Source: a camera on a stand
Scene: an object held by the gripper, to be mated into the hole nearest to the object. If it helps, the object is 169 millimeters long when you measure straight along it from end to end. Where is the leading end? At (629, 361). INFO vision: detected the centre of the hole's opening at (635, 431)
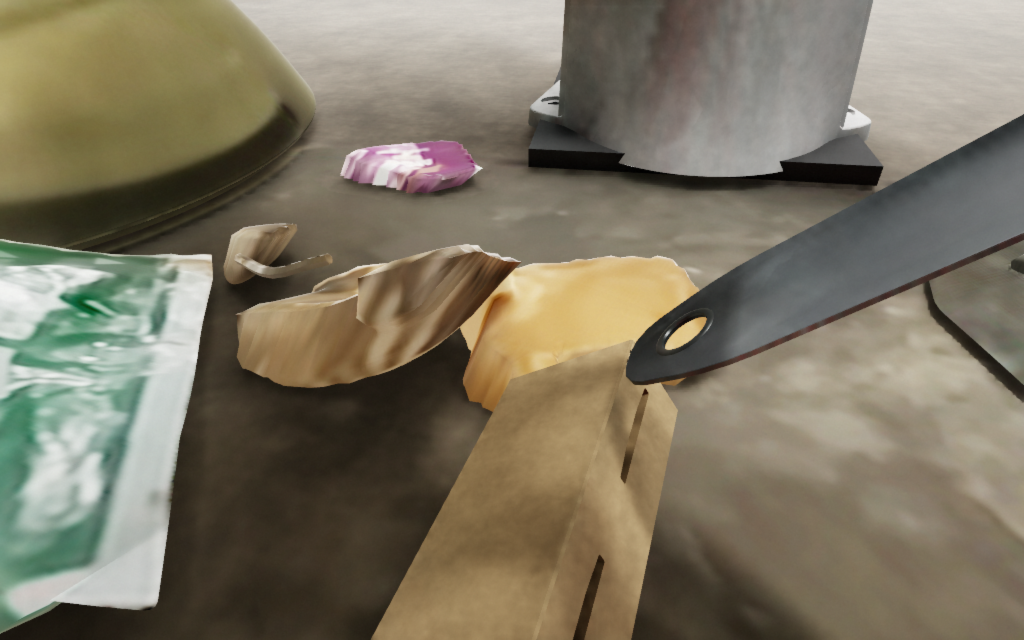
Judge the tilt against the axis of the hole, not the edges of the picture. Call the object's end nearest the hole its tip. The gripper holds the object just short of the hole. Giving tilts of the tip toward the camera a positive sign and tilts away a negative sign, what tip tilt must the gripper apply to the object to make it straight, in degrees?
+4°

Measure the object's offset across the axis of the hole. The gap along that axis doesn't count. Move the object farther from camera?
Yes

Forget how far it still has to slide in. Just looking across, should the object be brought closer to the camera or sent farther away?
farther away

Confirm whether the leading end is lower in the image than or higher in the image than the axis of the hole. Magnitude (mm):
11.5 mm higher

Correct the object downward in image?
Yes

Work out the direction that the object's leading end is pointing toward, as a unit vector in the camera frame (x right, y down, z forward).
[-0.68, 0.42, 0.59]

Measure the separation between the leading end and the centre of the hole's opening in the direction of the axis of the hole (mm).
5.3

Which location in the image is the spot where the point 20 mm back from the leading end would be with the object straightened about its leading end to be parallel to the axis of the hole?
(748, 324)

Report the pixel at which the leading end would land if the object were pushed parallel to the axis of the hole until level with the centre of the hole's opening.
(602, 369)
